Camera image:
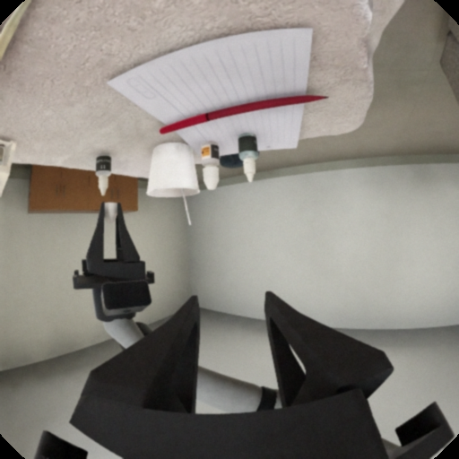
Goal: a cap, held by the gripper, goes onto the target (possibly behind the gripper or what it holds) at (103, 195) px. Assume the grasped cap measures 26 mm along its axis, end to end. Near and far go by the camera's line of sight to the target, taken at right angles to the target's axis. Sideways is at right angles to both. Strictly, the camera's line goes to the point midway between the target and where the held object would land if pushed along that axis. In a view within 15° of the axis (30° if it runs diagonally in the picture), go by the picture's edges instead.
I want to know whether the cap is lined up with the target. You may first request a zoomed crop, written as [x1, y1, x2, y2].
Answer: [60, 150, 160, 250]
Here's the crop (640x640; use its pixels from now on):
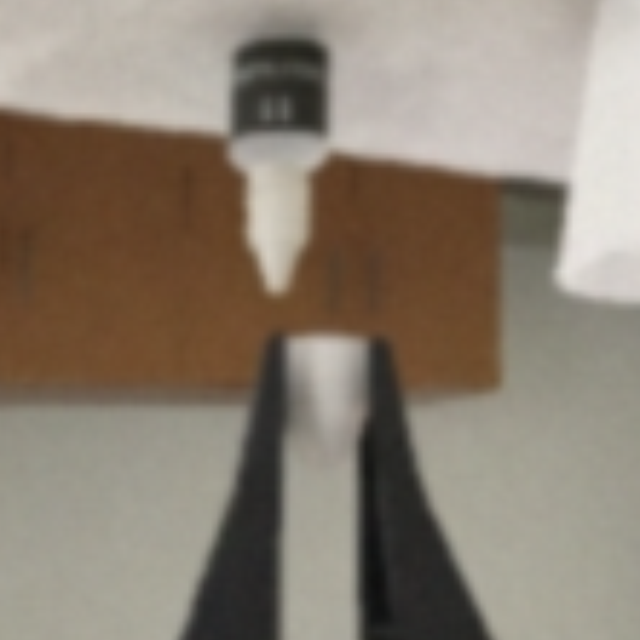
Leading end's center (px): [323, 342]
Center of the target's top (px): [277, 291]
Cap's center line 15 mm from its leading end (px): [323, 416]
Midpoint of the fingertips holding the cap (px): [326, 337]
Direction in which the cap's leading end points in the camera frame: [-0.05, -1.00, 0.01]
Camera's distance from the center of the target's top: 29.8 cm
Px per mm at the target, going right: 4.6
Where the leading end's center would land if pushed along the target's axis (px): [323, 284]
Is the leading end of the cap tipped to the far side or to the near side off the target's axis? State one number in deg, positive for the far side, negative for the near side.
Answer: +1
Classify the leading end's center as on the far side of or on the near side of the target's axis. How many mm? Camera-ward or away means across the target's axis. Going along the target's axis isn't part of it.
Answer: Can't tell exactly from this view: somewhere between 20.0 mm to the near side and 9.0 mm to the far side. A closer look or another angle would help.
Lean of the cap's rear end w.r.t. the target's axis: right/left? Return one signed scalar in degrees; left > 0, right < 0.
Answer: +1
